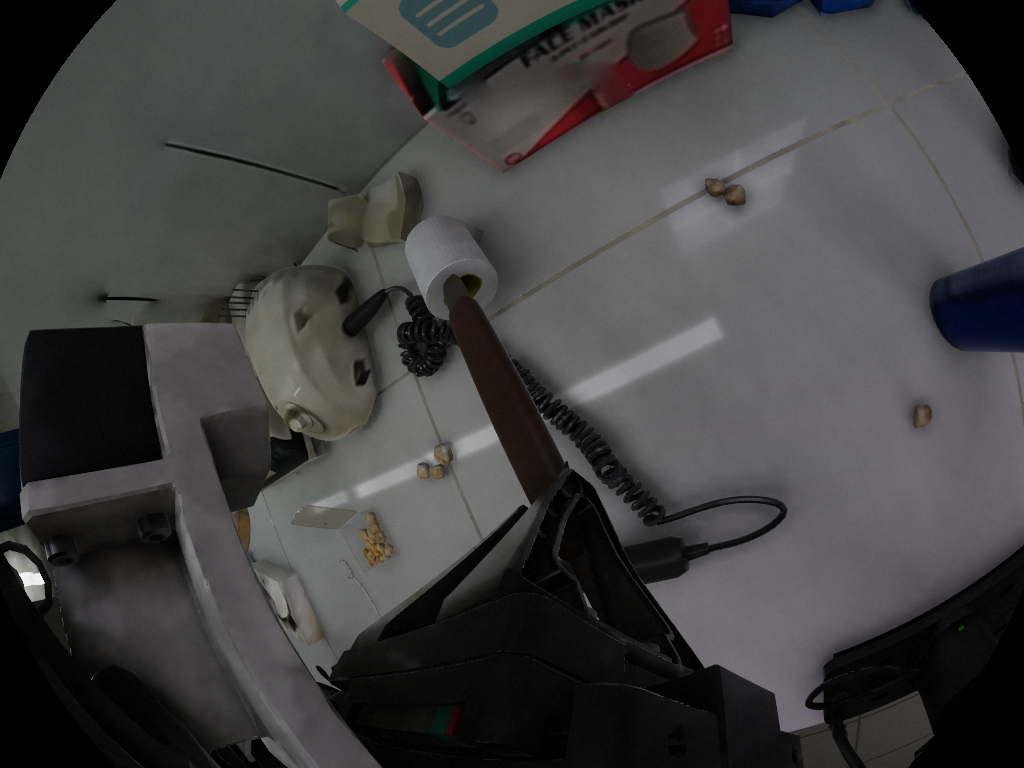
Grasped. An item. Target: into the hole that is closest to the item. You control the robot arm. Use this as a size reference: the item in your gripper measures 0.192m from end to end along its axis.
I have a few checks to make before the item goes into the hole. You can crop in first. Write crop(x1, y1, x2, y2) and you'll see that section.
crop(360, 210, 510, 360)
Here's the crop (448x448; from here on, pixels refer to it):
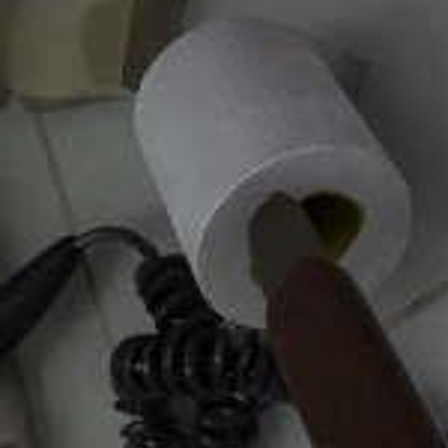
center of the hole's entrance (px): (307, 244)
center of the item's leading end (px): (263, 207)
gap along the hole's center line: 1 mm
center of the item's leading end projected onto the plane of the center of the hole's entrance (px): (261, 203)
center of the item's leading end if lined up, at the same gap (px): (309, 247)
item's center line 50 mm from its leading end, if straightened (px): (362, 398)
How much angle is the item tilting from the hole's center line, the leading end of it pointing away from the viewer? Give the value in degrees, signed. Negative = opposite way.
+1
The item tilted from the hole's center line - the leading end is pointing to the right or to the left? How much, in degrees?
right, 1°
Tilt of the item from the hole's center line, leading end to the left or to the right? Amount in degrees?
right, 1°
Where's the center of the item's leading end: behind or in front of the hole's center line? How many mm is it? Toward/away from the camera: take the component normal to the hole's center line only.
in front, 14 mm
